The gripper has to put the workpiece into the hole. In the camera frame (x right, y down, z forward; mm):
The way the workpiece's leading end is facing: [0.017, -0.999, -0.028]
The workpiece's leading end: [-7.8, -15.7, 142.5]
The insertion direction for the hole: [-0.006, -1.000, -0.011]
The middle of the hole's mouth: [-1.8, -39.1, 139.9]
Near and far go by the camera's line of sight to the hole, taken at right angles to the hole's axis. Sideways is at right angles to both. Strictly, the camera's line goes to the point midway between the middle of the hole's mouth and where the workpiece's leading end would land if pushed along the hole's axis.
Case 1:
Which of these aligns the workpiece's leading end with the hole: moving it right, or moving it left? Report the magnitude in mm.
6.1 mm right

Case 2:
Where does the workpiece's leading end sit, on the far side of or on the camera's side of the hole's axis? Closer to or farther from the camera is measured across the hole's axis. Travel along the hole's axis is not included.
far side

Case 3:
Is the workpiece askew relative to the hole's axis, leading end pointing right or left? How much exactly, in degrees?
1° right

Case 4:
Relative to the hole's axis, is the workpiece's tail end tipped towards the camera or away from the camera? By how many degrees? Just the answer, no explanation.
1° away
